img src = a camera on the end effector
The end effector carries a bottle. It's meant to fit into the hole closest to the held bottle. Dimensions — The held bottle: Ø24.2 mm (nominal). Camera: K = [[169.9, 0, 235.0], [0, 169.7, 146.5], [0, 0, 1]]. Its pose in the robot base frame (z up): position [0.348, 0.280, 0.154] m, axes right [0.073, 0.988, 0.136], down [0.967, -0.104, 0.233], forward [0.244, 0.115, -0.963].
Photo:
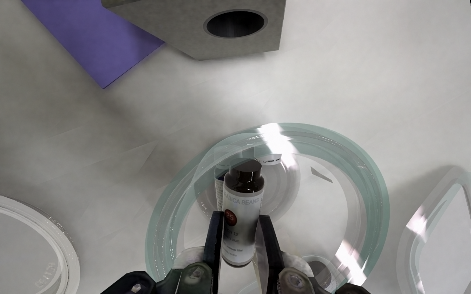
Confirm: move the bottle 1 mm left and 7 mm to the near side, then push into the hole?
No. Tilt the bottle's rear end 8 degrees right and 6 degrees to the near side, pivoting on its leading end. Then make that move, and push it straight in.
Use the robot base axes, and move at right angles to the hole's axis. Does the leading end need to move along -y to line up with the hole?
Yes
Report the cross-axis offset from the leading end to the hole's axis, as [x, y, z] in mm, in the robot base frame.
[0.0, -2.1, 7.1]
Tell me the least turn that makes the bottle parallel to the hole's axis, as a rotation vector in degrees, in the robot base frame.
[0, -7, 7]
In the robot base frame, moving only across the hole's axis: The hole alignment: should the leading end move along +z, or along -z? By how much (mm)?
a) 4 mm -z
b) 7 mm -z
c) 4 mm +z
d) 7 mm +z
d
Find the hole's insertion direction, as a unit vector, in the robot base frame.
[-1.00, 0.00, 0.00]
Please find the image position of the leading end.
[245, 164]
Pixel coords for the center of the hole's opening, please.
[235, 26]
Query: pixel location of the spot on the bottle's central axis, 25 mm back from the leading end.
[242, 200]
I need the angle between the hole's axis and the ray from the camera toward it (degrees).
69
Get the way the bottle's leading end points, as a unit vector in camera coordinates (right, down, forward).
[0.07, -0.94, -0.35]
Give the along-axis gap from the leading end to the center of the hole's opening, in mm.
66
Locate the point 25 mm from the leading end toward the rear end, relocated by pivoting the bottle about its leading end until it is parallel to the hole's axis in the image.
[248, 203]
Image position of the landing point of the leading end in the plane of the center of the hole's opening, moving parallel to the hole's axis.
[237, 33]
